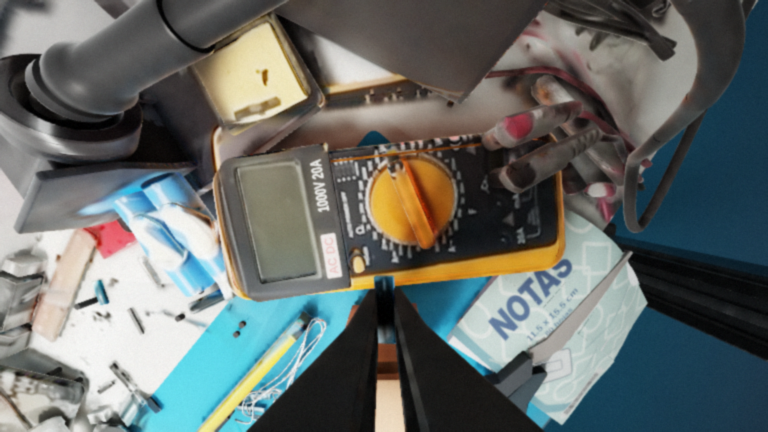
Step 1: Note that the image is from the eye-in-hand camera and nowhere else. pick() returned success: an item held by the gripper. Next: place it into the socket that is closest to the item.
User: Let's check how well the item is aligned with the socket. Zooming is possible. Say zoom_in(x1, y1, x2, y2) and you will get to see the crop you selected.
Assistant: zoom_in(340, 270, 470, 400)
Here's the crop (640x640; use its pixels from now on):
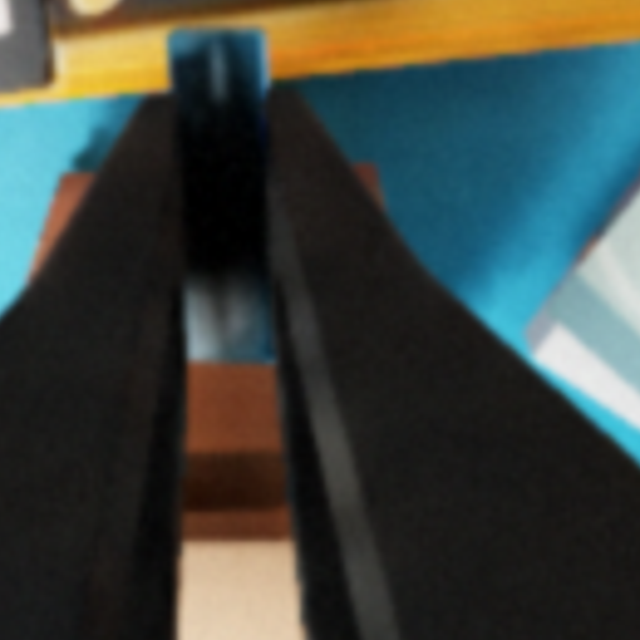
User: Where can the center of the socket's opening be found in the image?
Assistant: (216, 480)
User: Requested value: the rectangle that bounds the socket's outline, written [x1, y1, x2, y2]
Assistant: [144, 450, 289, 512]
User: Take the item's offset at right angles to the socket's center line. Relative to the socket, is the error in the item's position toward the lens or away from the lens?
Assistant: Away from the lens
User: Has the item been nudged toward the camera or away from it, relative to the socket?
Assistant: Away from it
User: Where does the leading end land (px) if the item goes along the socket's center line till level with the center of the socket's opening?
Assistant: (234, 465)
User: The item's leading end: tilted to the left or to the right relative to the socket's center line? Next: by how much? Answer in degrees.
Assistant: Left, 1 degree
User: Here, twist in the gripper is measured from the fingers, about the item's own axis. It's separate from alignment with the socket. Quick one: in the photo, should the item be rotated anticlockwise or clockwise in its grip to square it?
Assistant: It should be rotated anticlockwise in its grip.
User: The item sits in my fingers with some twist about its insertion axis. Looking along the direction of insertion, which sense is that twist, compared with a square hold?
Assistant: Clockwise
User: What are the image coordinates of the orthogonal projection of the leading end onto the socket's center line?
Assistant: (211, 372)
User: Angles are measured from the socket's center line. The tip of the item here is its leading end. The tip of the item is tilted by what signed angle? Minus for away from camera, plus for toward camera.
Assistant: +13°
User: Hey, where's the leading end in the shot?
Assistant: (229, 358)
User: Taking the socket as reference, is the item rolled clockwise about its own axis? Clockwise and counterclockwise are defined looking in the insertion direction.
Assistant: Yes
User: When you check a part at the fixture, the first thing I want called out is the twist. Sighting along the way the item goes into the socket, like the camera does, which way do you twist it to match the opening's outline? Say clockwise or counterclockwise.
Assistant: counterclockwise
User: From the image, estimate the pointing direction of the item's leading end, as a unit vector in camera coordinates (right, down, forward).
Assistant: [0.04, 0.99, -0.12]
